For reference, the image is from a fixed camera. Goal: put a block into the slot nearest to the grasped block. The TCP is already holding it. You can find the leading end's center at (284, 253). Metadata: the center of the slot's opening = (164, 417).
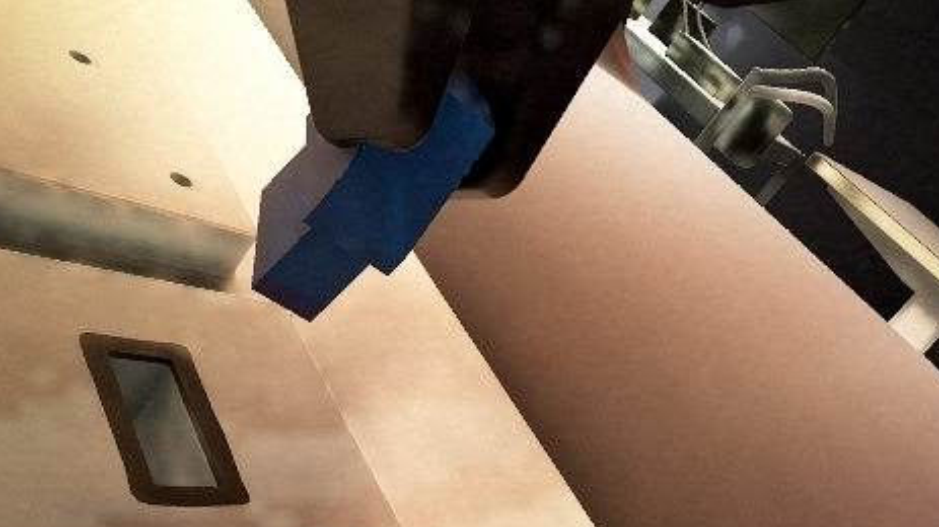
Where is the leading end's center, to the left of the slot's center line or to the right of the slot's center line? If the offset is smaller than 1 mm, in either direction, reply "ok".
ok
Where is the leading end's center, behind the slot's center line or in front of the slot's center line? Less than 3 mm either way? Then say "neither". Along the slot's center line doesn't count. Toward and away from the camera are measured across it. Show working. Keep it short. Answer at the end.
Leading end at (284, 253), slot at (164, 417)
Gap along the axis ≈ 21.7 mm
Pushed straight in, it lands at (183, 402)
Its miss has a component of 22.5 px away from the viewer
Scale that way ≈ 5.86 px/mm
Offset = 22.5 / 5.86 = 3.8 mm
So: Behind
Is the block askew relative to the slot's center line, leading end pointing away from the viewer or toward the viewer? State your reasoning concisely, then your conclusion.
If it were straight, the block would be seen about 64° from end-on
It's seen about 62° from end-on
Its rear end leans 64 - 62 = 2° toward the viewer, so its leading end points away from the viewer
So: Away
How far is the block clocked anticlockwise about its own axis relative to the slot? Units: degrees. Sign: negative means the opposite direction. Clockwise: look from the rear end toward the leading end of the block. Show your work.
Across its leading end, its midline runs from (256, 235) to (311, 269)
Matched to the slot, that would run from (257, 243) to (310, 262)
So it's rolled about 21° clockwise
So: -21
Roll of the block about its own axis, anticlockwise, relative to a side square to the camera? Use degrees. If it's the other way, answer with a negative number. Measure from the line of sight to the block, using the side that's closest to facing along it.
21
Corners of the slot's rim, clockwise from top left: (105, 349), (172, 358), (225, 487), (154, 486)
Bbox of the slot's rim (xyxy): [105, 349, 225, 487]
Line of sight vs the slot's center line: 53°
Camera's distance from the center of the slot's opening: 11.3 cm
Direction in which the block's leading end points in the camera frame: [-0.73, 0.63, 0.26]
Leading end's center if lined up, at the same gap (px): (268, 263)
